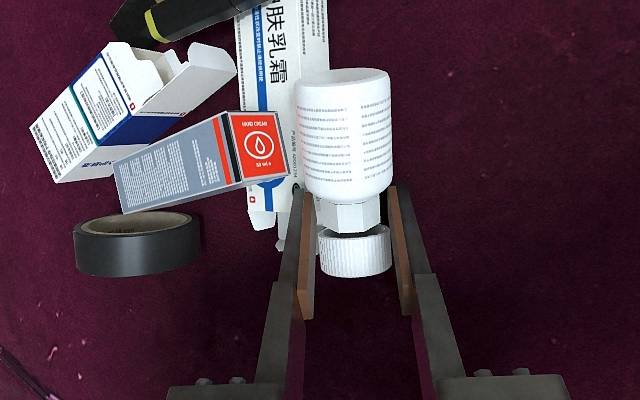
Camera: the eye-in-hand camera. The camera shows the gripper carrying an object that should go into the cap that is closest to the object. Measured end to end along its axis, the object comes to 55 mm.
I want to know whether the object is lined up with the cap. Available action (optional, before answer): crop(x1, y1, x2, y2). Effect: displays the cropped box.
crop(170, 30, 470, 330)
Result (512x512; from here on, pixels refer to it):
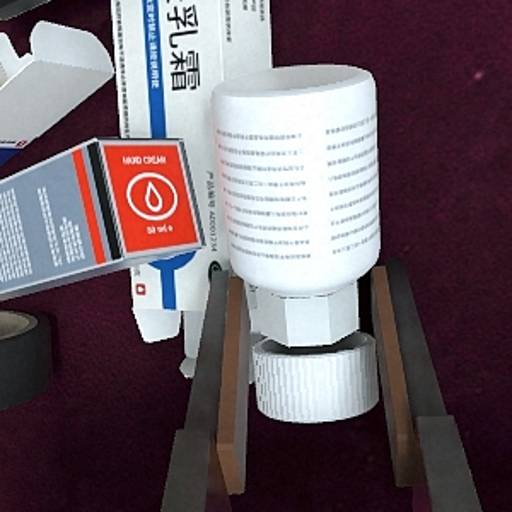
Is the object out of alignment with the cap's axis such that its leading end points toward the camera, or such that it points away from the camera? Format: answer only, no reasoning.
away
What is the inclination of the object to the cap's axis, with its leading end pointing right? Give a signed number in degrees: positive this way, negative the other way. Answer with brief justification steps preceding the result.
Leading end at (309, 321)
50 mm back along its center line: (293, 104)
If it were straight, that would be at (292, 101)
The difference has a component of 0.7 px right
At about 4.71 px/mm, that's 0.7 / 4.71 = 0.1 mm
Its back end leans asin(0.1 / 50) = 0° that way
=> 0
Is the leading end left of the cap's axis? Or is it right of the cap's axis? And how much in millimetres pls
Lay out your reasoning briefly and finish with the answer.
Leading end at (309, 321), cap at (313, 341)
Gap along the axis ≈ 5.7 mm
Pushed straight in, it lands at (311, 345)
Its miss has a component of 2.3 px left
Scale that way ≈ 4.26 px/mm
Offset = 2.3 / 4.26 = 0.5 mm
=> left, 0.5 mm
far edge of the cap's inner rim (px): (312, 331)
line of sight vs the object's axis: 62°
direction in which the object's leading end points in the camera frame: [0.10, 0.90, 0.42]
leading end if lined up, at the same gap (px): (311, 318)
